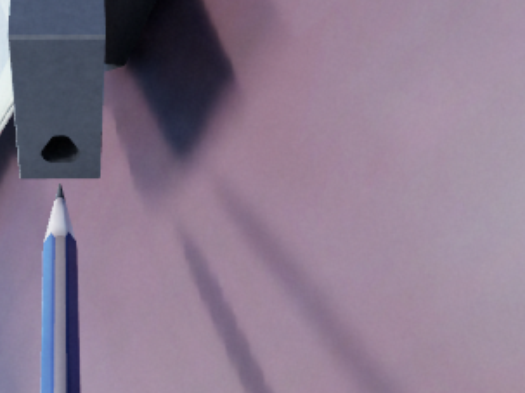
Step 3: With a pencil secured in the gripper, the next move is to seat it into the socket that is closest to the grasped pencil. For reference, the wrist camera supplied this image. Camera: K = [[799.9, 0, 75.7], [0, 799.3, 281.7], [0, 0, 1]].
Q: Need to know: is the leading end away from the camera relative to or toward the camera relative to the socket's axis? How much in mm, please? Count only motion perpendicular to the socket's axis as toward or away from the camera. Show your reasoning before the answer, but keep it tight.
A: Leading end at (59, 184), socket at (60, 150)
Gap along the axis ≈ 6.1 mm
Pushed straight in, it lands at (60, 164)
Its miss has a component of 14.1 px away from the camera
Scale that way ≈ 3.02 px/mm
Offset = 14.1 / 3.02 = 4.7 mm
=> 4.7 mm away
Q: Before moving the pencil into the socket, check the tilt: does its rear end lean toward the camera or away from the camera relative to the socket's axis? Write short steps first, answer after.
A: If it were straight, the pencil would be seen about 49° from end-on
It's seen about 40° from end-on
Its rear end leans 49 - 40 = 9° toward the camera, so its leading end points away from the camera
=> toward
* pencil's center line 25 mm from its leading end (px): (60, 263)
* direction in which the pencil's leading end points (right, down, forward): [-0.02, -0.73, 0.68]
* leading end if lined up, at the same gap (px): (60, 170)
